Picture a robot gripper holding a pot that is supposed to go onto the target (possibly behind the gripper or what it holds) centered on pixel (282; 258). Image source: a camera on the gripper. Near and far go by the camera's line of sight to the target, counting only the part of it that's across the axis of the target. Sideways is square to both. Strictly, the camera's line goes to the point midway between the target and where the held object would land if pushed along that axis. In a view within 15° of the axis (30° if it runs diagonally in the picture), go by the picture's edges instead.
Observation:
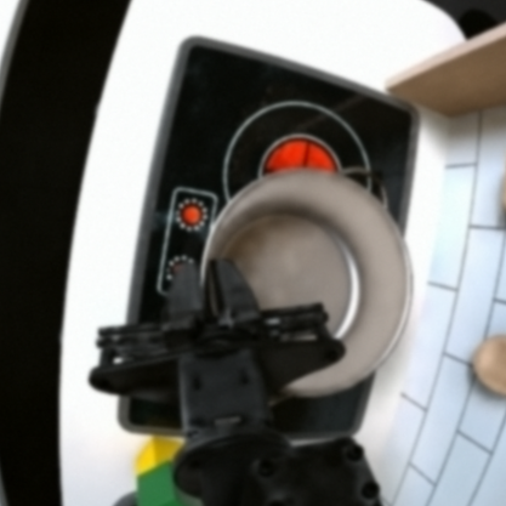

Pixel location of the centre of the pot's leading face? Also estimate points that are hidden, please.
(285, 285)
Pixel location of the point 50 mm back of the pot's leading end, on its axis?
(317, 280)
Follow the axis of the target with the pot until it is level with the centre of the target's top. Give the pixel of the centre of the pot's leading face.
(277, 280)
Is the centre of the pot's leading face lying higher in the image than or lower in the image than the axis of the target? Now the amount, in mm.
Lower, 15.1 mm
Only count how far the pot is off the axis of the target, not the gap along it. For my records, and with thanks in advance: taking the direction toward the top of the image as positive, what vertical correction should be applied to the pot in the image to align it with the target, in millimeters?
+15.1 mm
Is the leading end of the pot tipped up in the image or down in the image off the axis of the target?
Down
